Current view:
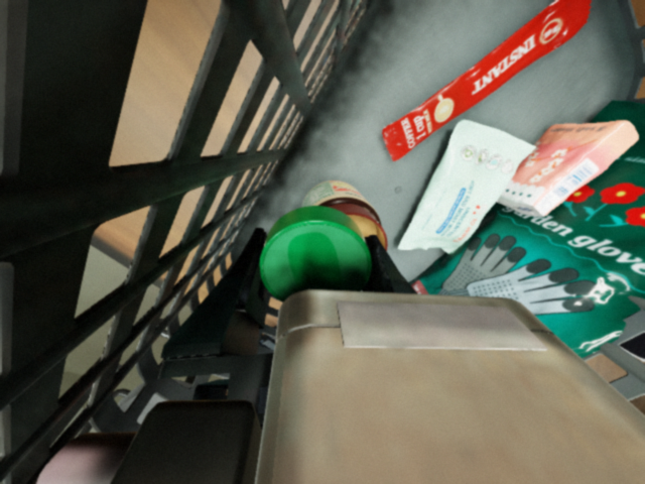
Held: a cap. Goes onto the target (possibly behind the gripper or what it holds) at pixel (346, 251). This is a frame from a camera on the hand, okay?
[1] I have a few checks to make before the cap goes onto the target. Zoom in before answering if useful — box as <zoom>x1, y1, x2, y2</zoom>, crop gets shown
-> <zoom>170, 120, 440, 390</zoom>
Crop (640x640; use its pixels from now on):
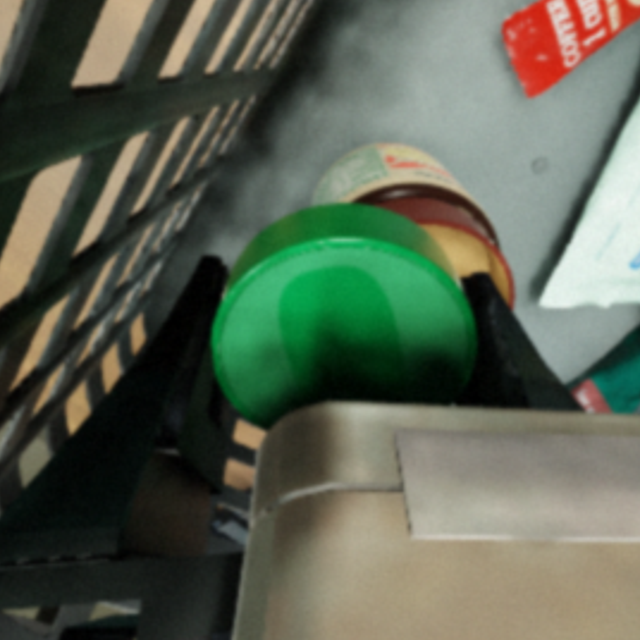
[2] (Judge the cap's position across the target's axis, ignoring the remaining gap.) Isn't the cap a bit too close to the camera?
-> Yes
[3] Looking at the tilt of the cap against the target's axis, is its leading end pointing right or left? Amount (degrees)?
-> 2 deg right
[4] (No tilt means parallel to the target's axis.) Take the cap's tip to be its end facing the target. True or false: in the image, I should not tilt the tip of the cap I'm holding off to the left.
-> False
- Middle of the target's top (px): [417, 312]
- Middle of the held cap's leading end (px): [344, 314]
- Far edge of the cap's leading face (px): [367, 399]
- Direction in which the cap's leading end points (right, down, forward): [-0.05, -0.50, 0.86]
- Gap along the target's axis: 0.28 cm
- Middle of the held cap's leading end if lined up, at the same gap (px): [419, 317]
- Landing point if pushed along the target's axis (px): [343, 309]
